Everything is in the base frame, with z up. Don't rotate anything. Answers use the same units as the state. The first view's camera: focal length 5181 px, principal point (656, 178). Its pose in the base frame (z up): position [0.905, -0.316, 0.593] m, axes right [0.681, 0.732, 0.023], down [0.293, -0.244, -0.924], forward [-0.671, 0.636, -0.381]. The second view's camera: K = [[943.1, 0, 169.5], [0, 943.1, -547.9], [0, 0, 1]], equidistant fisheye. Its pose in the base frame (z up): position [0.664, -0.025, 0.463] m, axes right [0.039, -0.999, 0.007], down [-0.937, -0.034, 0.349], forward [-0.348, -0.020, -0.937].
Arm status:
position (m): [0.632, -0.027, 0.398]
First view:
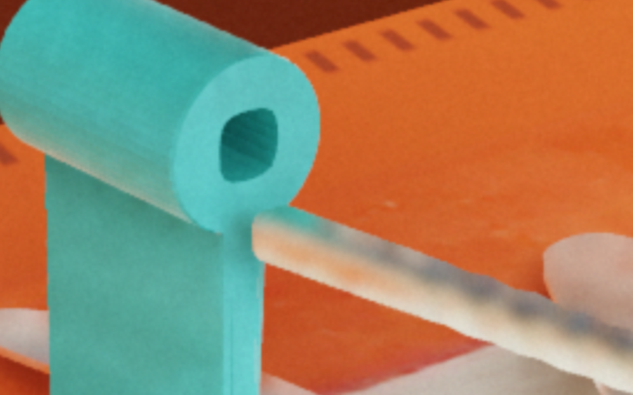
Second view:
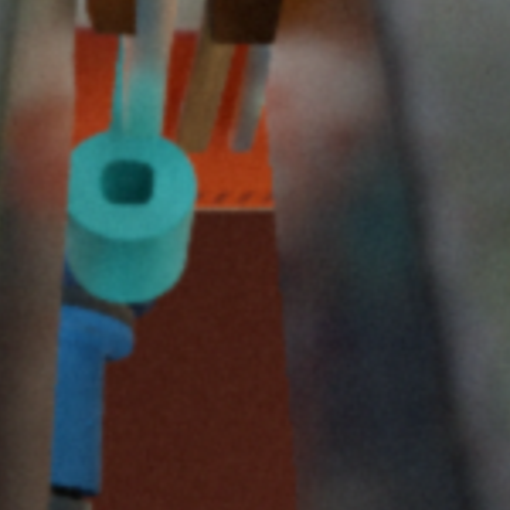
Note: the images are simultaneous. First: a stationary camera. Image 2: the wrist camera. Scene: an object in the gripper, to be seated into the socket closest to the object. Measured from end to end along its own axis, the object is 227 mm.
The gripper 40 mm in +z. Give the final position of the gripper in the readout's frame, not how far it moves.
[0.632, -0.027, 0.438]
